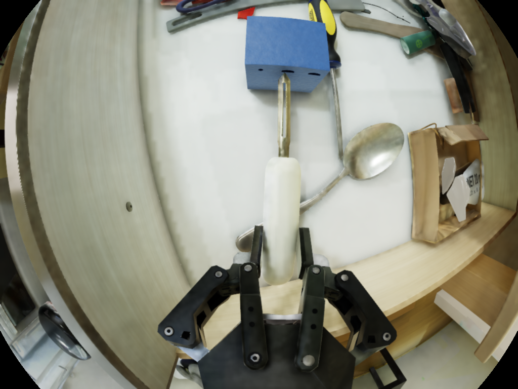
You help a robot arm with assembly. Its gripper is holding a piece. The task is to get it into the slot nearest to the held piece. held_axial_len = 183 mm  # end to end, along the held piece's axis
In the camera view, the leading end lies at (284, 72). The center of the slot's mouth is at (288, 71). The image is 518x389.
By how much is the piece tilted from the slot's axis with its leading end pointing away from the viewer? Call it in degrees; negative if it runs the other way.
-1
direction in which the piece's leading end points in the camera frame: [0.03, -0.98, -0.19]
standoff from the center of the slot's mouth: 1.9 mm
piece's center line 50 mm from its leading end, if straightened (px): (284, 131)
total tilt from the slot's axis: 1°
